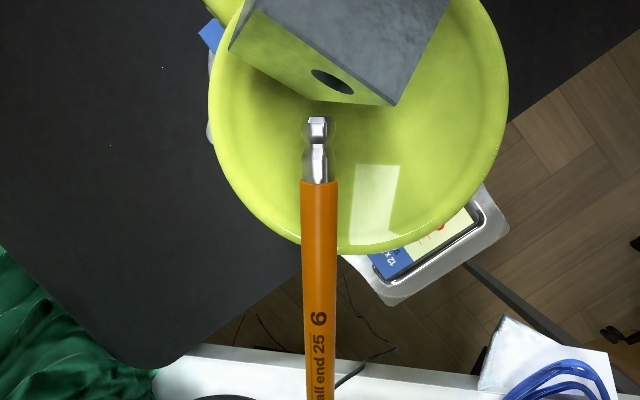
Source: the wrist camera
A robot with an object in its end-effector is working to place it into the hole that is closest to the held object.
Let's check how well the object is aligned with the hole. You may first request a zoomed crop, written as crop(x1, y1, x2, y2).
crop(180, 40, 430, 290)
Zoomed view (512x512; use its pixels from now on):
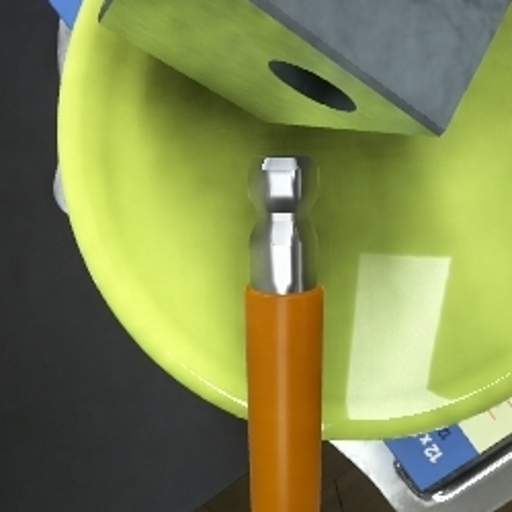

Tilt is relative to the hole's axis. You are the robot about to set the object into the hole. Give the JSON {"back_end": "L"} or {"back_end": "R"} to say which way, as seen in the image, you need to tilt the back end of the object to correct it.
{"back_end": "L"}

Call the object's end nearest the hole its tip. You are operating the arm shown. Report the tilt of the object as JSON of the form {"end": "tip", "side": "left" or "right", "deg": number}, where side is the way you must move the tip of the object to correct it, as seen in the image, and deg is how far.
{"end": "tip", "side": "right", "deg": 26}

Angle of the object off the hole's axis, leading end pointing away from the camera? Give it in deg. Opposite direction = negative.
-7

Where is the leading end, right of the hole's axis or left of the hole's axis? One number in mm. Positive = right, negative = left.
0.1
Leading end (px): [282, 155]
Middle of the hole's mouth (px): [312, 87]
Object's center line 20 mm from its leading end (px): [283, 367]
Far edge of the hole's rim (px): [307, 97]
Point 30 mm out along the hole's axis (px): [172, 395]
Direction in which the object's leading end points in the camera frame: [0.00, -0.94, -0.33]
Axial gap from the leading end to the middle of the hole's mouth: 5.9 mm
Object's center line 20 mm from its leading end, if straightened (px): [191, 356]
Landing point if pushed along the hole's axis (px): [312, 89]
